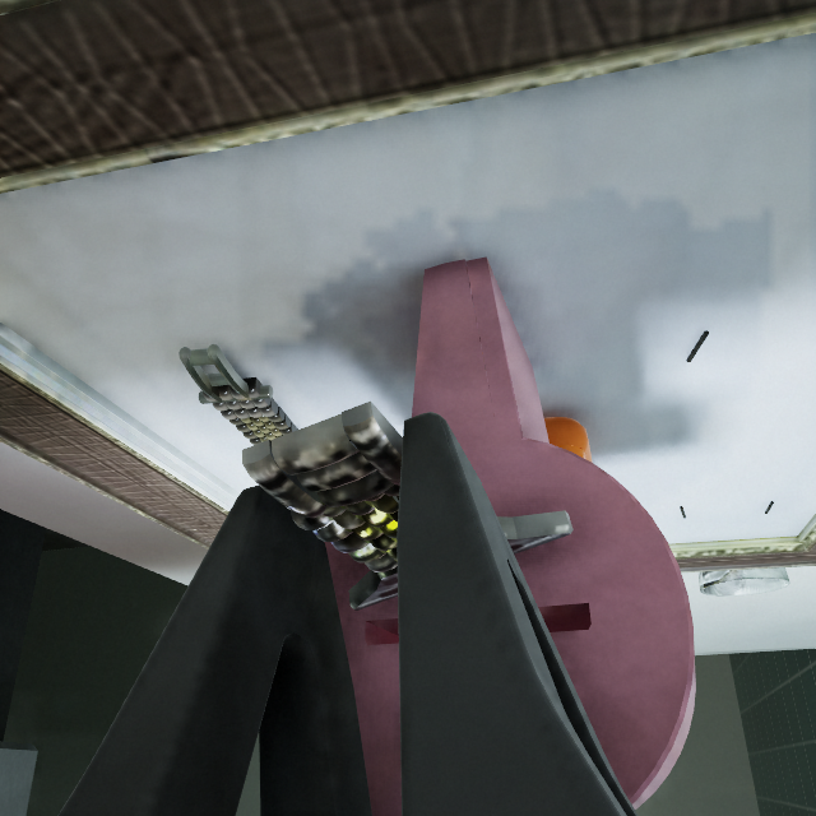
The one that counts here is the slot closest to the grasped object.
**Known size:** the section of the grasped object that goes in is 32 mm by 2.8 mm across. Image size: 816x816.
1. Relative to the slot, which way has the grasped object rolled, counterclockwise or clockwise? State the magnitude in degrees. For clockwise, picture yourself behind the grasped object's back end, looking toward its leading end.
counterclockwise, 10.8°

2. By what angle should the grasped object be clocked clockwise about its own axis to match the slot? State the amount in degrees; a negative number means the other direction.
10.8

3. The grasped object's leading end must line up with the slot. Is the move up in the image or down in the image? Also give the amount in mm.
down, 6 mm

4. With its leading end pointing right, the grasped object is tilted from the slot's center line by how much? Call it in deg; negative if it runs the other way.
9.8

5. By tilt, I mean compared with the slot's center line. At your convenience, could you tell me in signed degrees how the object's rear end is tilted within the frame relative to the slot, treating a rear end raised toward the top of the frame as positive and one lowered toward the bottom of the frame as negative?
+3.9°

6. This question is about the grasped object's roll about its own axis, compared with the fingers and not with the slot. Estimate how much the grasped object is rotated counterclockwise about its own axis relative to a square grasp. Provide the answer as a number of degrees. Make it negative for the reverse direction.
1.0

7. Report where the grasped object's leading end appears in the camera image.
(457, 565)

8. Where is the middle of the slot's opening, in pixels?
(472, 624)

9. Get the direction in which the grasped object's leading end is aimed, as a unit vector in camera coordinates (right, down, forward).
[0.48, 0.44, 0.76]

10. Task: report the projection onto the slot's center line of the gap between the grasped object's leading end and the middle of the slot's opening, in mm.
12 mm
